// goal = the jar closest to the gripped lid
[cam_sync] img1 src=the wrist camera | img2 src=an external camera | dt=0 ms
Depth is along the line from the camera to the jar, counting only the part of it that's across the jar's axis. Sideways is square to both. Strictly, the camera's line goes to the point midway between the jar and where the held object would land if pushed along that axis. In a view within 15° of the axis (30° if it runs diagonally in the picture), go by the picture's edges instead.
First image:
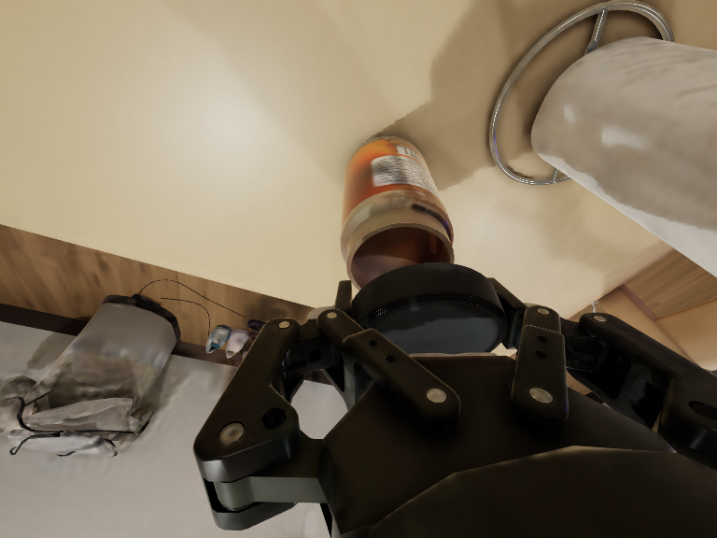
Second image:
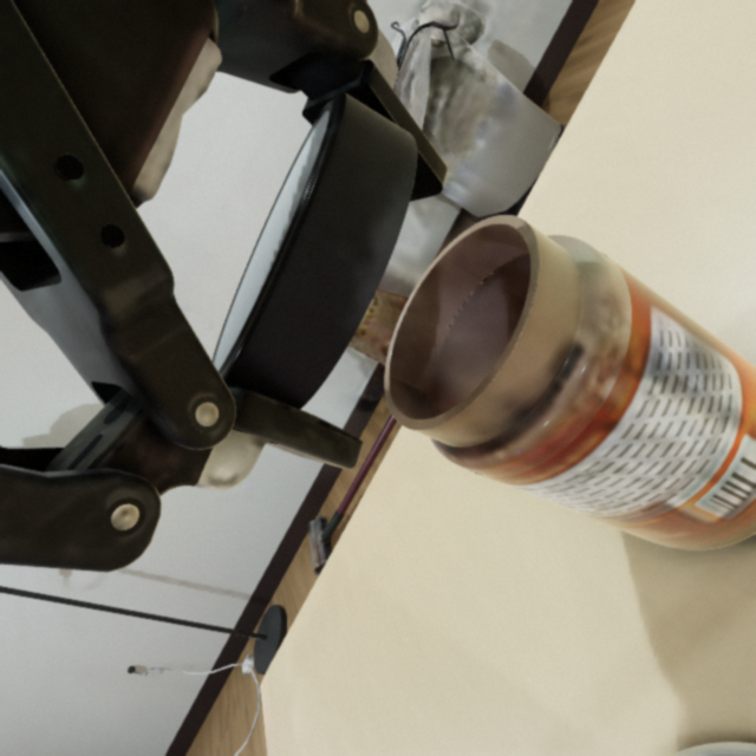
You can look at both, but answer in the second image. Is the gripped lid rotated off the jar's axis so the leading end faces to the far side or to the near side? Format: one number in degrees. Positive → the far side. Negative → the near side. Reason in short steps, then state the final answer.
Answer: If it were straight, the gripped lid would be seen about 75° from end-on
It's seen about 78° from end-on
Its back end leans 78 - 75 = 3° to the far side, so its leading end points to the near side
=> -3

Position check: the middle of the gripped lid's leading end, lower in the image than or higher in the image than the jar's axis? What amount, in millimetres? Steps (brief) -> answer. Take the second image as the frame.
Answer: Leading end at (333, 278), jar at (448, 320)
Gap along the axis ≈ 37.0 mm
Pushed straight on, it lands at (448, 339)
Its miss has a component of 16.5 px toward the bottom of the picture
Scale that way ≈ 3.58 px/mm
Offset = 16.5 / 3.58 = 4.6 mm
=> 4.6 mm lower

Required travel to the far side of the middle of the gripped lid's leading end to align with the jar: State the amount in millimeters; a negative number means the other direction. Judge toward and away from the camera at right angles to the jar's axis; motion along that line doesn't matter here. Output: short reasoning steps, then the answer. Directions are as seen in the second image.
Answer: The second image: leading end at (333, 278), jar at (448, 320)
The first image: leading end at (420, 312), jar at (400, 267)
Let g be the gap along the axis, d the offset away from the second image's camera, and s the offset downward in the second image
s ≈ 4.6 mm
In the second image it looks 30.0 mm out along the axis: 0.88 g + 0.48 d - 0.01 s = 30.0
In the first image it looks 6.7 mm across the axis (right is positive): -0.6 d + 0.8 s = 6.7
Solving: g = 36.9 mm, d = -5.0 mm
=> 5.0
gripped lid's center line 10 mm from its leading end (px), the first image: (424, 329)
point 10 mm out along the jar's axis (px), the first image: (401, 279)
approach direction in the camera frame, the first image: [-0.01, -0.69, 0.73]
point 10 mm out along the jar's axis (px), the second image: (420, 305)
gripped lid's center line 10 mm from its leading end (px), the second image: (296, 260)
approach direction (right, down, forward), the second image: [0.83, 0.37, 0.41]
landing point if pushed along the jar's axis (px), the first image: (410, 264)
